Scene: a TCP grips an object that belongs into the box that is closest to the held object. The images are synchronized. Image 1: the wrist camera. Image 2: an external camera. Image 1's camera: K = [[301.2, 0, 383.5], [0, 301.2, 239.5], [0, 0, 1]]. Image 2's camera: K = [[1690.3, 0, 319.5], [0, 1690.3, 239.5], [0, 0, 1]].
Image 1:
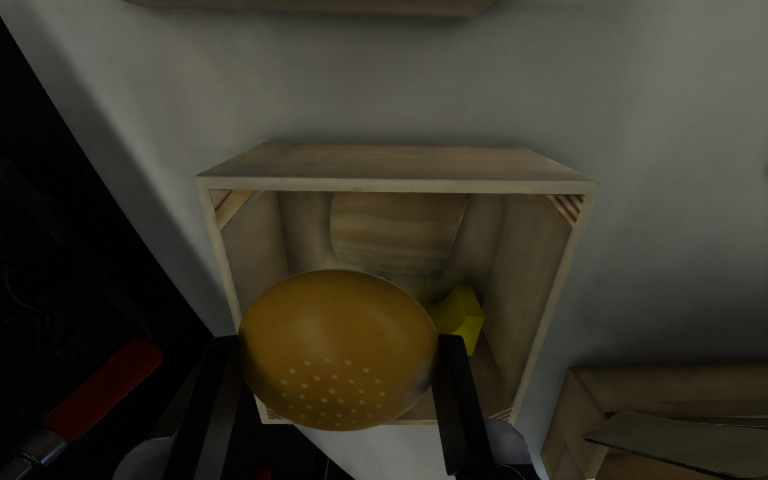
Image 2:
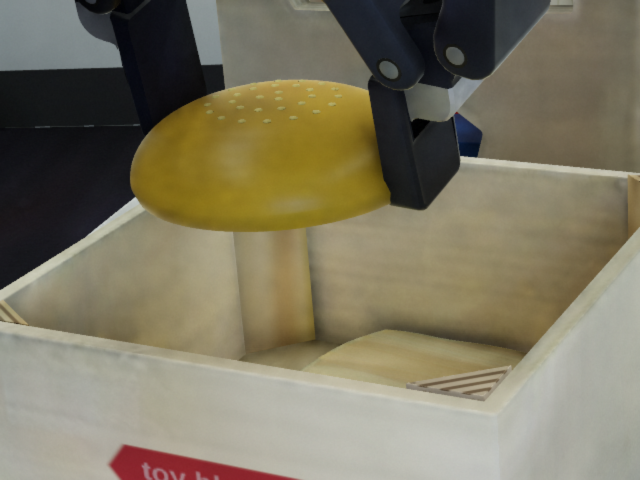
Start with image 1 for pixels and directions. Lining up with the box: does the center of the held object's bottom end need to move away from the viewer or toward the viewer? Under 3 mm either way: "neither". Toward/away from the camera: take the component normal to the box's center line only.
Away
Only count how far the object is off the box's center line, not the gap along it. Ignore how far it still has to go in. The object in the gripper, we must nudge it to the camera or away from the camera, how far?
Away from the camera, 4.5 mm.
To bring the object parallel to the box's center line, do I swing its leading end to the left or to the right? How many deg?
0°
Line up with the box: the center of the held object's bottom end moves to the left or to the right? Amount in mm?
19.6 mm right
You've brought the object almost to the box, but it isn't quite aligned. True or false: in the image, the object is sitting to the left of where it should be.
True
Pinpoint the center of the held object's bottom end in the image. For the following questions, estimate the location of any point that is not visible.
(341, 344)
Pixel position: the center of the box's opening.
(391, 331)
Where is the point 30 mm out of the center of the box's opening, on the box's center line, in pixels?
(393, 397)
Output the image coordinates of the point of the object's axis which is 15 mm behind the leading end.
(335, 379)
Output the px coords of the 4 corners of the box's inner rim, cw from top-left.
(207, 188), (584, 193), (507, 421), (268, 419)
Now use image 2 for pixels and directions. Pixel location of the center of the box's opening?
(345, 246)
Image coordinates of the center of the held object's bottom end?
(281, 181)
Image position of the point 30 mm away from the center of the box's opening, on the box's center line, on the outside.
(335, 125)
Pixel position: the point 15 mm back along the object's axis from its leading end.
(275, 122)
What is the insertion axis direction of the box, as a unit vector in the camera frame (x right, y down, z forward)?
[0.08, 0.92, 0.37]
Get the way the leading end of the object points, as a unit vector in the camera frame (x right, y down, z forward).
[0.09, 0.92, 0.37]
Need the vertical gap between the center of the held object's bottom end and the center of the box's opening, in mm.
12.4
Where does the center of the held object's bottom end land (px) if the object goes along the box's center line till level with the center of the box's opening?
(285, 229)
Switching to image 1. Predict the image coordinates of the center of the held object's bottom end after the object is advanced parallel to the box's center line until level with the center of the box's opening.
(345, 321)
